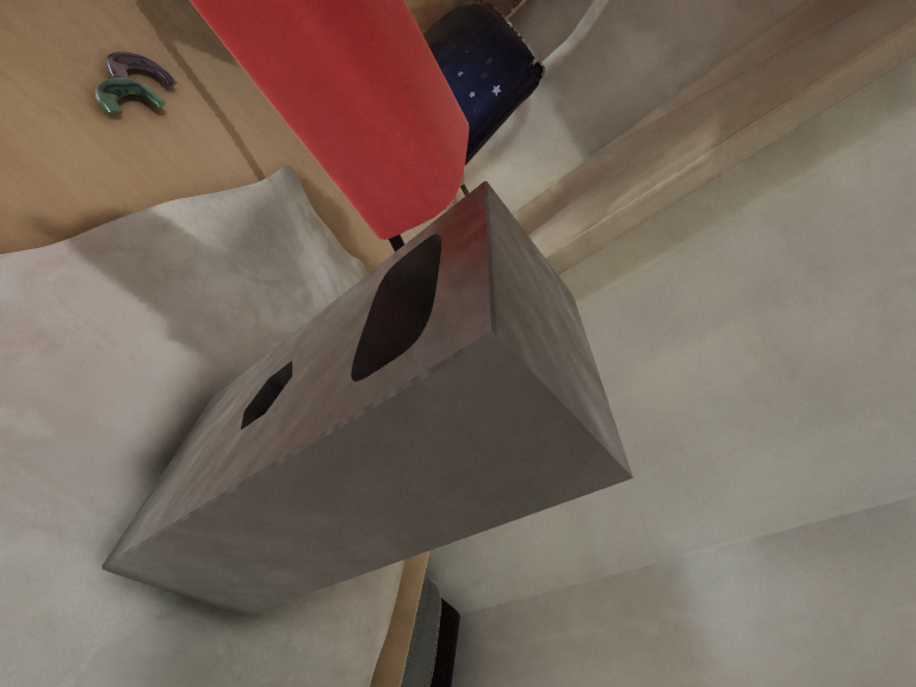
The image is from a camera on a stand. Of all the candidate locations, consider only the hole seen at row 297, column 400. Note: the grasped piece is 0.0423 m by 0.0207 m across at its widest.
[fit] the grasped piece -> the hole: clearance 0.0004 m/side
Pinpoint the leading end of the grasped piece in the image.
[426, 174]
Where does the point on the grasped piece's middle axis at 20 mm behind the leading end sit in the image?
[368, 83]
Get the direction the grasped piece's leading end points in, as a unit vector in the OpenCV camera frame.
[0.49, 0.60, 0.63]
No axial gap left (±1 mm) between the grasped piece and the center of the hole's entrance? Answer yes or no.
No
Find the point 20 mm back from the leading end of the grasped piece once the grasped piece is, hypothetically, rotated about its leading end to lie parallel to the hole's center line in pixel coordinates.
[357, 92]
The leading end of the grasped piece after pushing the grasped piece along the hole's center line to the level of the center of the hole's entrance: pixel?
[459, 214]
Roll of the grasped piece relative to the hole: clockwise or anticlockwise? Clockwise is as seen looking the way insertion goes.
Clockwise
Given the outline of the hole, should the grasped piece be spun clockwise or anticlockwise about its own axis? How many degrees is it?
7.2 degrees anticlockwise
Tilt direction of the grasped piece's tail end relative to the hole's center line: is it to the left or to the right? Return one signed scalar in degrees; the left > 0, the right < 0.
-6.2
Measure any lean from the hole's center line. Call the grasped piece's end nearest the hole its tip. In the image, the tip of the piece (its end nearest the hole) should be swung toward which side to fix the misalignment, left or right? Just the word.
right
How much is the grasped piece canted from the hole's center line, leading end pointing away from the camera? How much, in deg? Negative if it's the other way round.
10.4
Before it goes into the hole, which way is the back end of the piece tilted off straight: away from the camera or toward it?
The back end is tilted 10.4° toward the camera.
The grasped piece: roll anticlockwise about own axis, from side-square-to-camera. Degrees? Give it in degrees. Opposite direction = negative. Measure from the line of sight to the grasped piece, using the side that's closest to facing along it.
-21.0
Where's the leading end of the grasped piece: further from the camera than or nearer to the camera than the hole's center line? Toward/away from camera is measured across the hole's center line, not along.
Further
